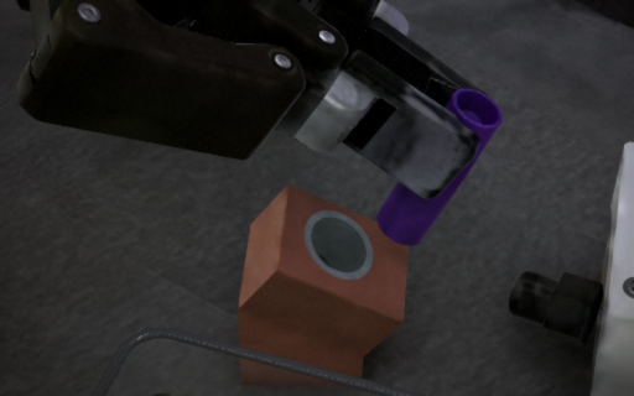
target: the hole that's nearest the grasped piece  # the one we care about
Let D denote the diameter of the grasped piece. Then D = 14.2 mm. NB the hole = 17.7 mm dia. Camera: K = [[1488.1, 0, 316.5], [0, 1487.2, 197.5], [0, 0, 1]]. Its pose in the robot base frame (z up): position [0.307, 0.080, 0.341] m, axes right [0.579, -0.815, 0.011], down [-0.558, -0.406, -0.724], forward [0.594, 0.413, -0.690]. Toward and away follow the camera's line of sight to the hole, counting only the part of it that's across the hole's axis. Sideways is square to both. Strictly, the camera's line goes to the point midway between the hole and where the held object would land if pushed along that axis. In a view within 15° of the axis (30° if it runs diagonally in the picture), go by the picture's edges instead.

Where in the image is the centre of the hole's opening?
(339, 244)
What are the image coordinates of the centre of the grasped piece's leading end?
(400, 225)
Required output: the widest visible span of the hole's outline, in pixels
64 px
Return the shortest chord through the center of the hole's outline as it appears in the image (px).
45 px
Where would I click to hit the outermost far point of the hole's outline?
(355, 229)
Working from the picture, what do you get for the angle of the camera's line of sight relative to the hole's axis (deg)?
44.3°
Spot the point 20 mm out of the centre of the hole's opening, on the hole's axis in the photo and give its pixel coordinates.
(376, 208)
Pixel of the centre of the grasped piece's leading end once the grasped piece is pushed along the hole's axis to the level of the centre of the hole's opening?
(353, 269)
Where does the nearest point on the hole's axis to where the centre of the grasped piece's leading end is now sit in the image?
(384, 199)
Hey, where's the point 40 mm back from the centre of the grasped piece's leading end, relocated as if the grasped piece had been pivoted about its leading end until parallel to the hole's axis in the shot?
(486, 144)
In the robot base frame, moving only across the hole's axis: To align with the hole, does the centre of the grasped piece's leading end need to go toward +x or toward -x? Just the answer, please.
+x
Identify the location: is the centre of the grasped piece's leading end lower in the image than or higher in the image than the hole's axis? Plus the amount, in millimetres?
Lower, 7.8 mm
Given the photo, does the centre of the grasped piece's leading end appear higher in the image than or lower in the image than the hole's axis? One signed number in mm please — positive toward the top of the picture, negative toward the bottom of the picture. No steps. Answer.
-7.8
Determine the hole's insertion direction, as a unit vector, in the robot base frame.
[-0.15, 0.48, -0.86]
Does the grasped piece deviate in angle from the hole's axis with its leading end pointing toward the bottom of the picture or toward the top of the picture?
Down
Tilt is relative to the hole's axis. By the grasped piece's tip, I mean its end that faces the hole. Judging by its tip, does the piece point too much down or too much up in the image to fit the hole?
down
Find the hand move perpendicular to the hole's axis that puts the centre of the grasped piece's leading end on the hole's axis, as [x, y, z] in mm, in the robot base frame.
[2.8, 7.0, 3.4]
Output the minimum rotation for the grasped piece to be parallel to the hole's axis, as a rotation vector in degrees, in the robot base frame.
[10, -3, -3]
